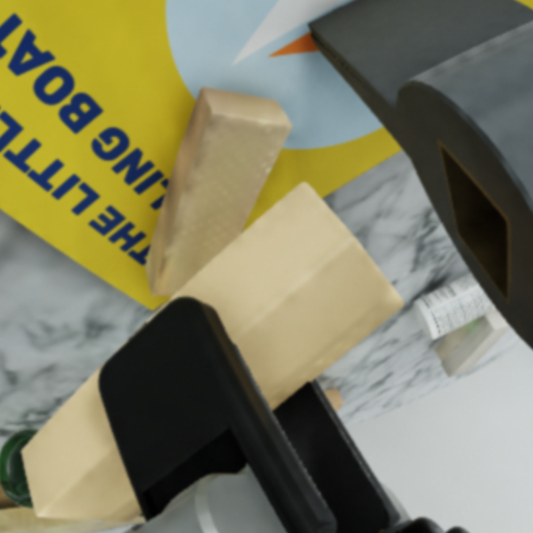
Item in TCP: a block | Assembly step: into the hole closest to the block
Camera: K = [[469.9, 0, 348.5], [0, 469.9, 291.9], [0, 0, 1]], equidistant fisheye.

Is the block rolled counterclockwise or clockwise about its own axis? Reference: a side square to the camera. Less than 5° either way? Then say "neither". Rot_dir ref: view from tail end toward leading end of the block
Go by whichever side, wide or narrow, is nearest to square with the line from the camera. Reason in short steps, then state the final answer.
Across its leading end, its midline runs from [336, 219] to [385, 276]
Square to the camera, that would run from [329, 210] to [388, 281]
So it's rolled about 35° counterclockwise
Answer: Counterclockwise
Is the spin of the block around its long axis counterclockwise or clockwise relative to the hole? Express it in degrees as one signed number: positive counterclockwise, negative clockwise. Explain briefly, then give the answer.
Across its leading end, its midline runs from [336, 219] to [385, 276]
Matched to the hole, that would run from [335, 218] to [385, 276]
So it's rolled about 1° counterclockwise
Answer: 1
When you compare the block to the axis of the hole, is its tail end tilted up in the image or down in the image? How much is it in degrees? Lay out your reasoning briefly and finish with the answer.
Leading end at [359, 246]
50 mm back along its center line: [147, 427]
If it were straight, that would be at [122, 390]
The difference has a component of 43.8 px down in the image
At about 5.49 px/mm, that's 43.8 / 5.49 = 8.0 mm
Its tail end leans asin(8.0 / 50) = 9° that way, so its leading end points up in the image
Answer: 9° down
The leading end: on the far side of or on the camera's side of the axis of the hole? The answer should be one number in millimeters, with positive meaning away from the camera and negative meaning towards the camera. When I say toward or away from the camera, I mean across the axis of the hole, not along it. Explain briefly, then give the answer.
Leading end at [359, 246], hole at [478, 229]
Gap along the axis ≈ 19.6 mm
Pushed straight in, it lands at [462, 186]
Its miss has a component of 8.4 px towards the camera
Scale that way ≈ 1.47 px/mm
Offset = 8.4 / 1.47 = 5.7 mm
Answer: -5.7
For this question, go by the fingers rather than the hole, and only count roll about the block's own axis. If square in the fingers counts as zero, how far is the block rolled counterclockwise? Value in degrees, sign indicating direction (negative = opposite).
2
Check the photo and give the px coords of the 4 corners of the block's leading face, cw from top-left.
[303, 177], [355, 237], [407, 305], [362, 252]
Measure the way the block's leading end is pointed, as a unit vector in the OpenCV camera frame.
[0.77, -0.64, -0.06]
